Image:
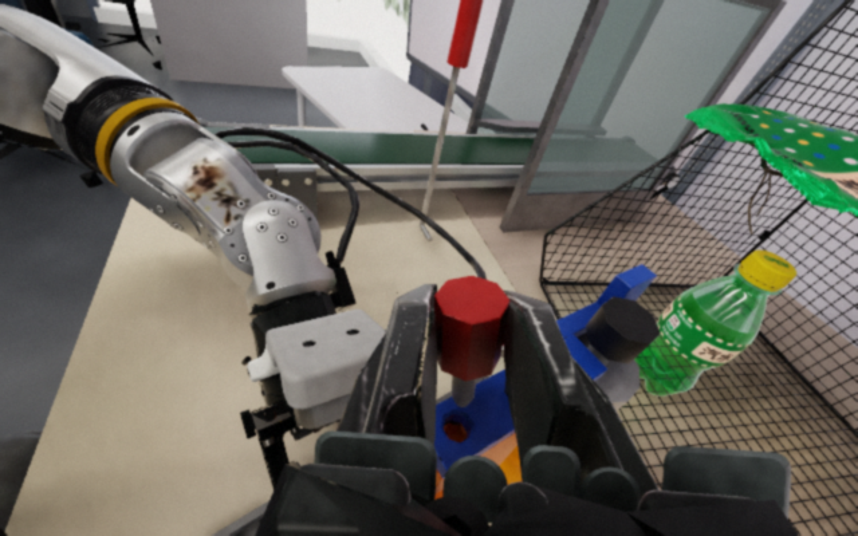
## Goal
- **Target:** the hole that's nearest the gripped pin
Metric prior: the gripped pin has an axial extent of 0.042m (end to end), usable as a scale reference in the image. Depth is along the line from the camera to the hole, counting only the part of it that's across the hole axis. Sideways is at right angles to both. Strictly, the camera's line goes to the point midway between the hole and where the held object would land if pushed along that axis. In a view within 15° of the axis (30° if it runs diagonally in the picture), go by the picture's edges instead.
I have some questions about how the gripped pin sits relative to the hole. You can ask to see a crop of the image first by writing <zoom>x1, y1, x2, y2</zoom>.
<zoom>410, 310, 570, 470</zoom>
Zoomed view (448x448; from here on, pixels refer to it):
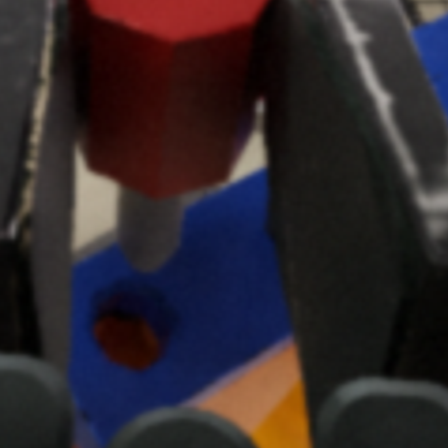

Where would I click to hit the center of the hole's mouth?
(134, 326)

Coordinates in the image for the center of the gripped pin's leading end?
(145, 256)

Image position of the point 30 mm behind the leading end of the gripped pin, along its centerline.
(164, 64)

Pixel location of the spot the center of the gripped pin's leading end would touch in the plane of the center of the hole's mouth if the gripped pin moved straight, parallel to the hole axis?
(136, 273)

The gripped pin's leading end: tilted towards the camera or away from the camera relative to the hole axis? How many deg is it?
towards, 1°

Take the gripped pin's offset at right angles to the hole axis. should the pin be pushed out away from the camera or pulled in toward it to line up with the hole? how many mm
pulled in toward the camera, 5.5 mm

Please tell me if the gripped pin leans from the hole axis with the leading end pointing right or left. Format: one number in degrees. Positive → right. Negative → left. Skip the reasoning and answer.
13

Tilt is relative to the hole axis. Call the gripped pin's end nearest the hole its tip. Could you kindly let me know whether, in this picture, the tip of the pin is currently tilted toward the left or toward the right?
The tip is tilted toward the right.
